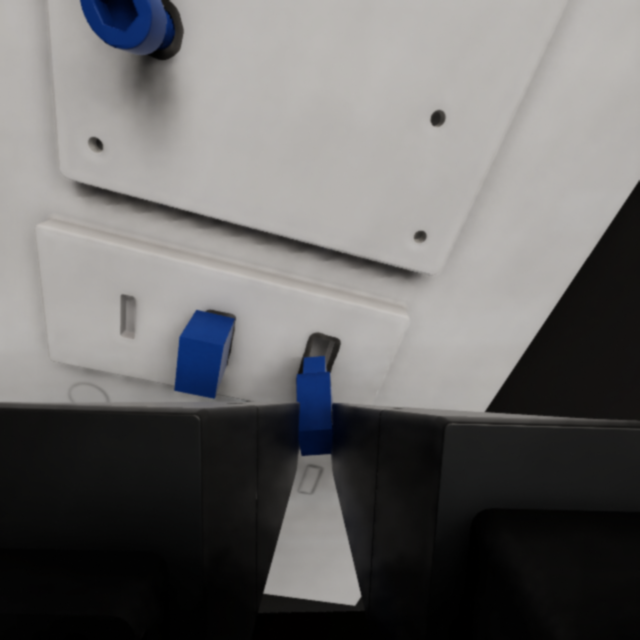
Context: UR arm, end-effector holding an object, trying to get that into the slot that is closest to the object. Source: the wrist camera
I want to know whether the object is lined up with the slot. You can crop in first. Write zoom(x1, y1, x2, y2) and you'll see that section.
zoom(230, 310, 410, 490)
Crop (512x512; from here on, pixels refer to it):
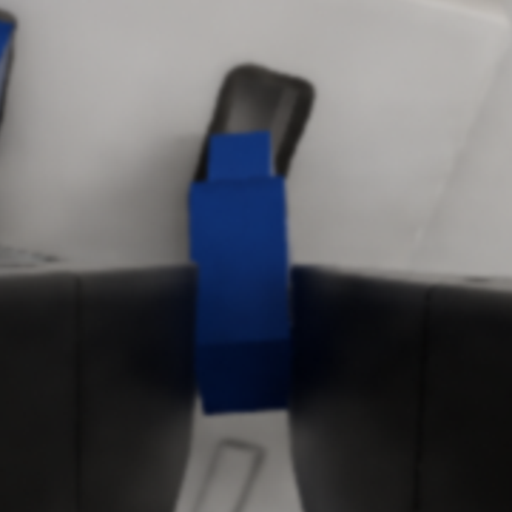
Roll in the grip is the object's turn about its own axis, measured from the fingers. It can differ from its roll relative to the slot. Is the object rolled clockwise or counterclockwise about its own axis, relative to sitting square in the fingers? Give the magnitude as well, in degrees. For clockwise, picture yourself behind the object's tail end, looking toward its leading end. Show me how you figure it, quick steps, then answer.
Across its leading end, its midline runs from (219,198) to (277,194)
Square in the fingers, that would run from (219,195) to (277,197)
So it's rolled about 8° counterclockwise
=> counterclockwise, 8 degrees
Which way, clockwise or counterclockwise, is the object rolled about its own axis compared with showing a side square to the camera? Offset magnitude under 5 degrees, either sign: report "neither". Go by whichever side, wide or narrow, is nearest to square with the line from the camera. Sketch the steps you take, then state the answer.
Across its leading end, its midline runs from (219,198) to (277,194)
Square to the camera, that would run from (219,196) to (277,197)
So it's rolled about 7° counterclockwise
=> counterclockwise
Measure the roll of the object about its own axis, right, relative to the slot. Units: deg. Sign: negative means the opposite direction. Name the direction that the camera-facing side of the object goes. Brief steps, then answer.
Across its leading end, its midline runs from (219,198) to (277,194)
Matched to the slot, that would run from (220,190) to (276,202)
So it's rolled about 21° left
=> -21
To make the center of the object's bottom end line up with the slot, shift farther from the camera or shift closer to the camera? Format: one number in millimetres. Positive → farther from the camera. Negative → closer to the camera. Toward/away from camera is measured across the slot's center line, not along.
-0.6
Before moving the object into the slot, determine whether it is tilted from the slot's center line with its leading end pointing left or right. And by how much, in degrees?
0 degrees
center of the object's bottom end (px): (248,196)
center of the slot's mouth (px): (250,148)
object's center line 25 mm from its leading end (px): (246,365)
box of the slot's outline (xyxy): [201, 77, 301, 213]
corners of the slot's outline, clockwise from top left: (241,77), (301,91), (258,213), (201,201)
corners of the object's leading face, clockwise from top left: (209,135), (269,130), (284,253), (228,257)
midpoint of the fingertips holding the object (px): (252,299)
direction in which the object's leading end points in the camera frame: [0.00, -0.51, 0.86]
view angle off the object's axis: 40 degrees
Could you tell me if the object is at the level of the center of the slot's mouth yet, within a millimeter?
no
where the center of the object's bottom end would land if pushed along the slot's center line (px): (248,151)
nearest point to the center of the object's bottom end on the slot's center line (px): (250,192)
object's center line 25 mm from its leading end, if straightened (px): (247,362)
